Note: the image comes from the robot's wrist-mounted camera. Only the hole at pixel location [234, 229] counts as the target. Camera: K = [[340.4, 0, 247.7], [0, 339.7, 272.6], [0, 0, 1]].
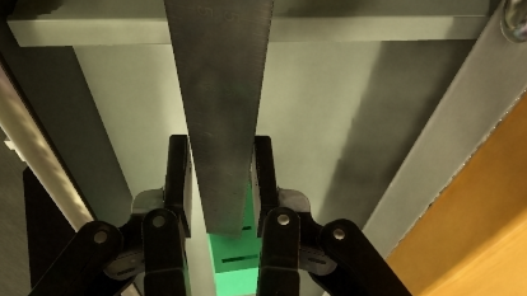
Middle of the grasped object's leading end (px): (223, 235)
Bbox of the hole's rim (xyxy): [216, 225, 251, 233]
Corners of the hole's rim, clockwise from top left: (216, 230), (251, 225), (251, 229), (217, 233)
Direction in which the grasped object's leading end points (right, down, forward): [-0.06, 0.20, 0.98]
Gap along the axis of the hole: 11 mm
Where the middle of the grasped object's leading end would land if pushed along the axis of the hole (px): (223, 243)
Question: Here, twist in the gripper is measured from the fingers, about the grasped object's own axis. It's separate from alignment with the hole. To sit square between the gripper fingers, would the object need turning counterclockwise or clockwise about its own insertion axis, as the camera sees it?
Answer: Counterclockwise
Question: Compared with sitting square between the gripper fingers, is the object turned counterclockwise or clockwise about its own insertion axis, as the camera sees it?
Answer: Clockwise
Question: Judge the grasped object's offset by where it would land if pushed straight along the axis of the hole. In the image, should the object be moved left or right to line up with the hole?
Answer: Right
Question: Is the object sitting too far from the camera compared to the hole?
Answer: No
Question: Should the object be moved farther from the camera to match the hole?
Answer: Yes
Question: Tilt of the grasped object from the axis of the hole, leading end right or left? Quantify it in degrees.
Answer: 0°
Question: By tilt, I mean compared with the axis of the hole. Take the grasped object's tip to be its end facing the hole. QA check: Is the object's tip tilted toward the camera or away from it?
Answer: The tip is tilted 16° away from the camera.
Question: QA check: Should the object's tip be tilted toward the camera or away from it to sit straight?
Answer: The tip should be tilted 16° toward the camera.
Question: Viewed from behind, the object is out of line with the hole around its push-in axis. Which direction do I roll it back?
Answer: Counterclockwise
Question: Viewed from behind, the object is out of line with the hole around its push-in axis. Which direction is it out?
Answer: Clockwise
